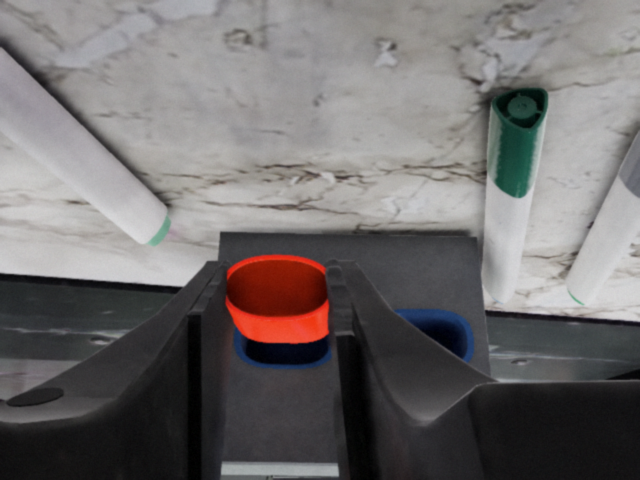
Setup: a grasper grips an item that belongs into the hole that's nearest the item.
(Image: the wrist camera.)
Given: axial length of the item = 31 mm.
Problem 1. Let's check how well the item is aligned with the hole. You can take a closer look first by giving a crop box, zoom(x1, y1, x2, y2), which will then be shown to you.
zoom(200, 230, 400, 430)
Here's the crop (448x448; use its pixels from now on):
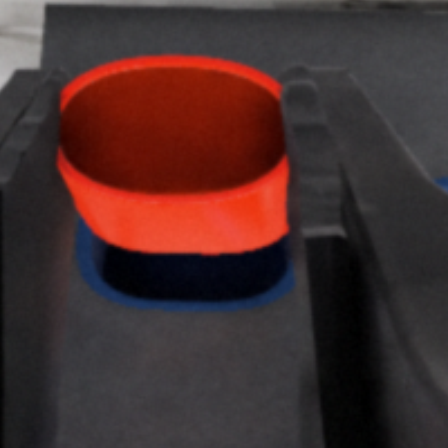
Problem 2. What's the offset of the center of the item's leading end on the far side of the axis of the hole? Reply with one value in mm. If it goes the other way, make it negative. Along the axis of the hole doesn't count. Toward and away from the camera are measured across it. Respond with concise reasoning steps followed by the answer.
Leading end at (190, 184), hole at (191, 239)
Gap along the axis ≈ 24.6 mm
Pushed straight in, it lands at (195, 240)
Its miss has a component of 1.2 px toward the camera
Scale that way ≈ 7.09 px/mm
Offset = 1.2 / 7.09 = 0.2 mm
Final answer: -0.2
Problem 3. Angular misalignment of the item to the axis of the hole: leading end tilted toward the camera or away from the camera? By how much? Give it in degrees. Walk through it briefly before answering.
If it were straight, the item would be seen about 18° from end-on
It's seen about 11° from end-on
Its back end leans 18 - 11 = 7° toward the camera, so its leading end points away from the camera
Final answer: Away, 7°
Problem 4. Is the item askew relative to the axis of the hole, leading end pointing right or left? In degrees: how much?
Right, 2°
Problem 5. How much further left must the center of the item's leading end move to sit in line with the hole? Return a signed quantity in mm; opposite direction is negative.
0.5
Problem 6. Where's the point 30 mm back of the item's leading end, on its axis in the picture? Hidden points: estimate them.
(174, 129)
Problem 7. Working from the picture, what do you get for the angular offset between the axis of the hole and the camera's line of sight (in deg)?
16°
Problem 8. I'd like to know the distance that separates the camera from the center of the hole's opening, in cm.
19.2 cm
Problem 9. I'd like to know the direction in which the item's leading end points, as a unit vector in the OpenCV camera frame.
[0.00, 0.30, 0.96]
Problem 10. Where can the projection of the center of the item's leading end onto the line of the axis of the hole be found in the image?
(186, 183)
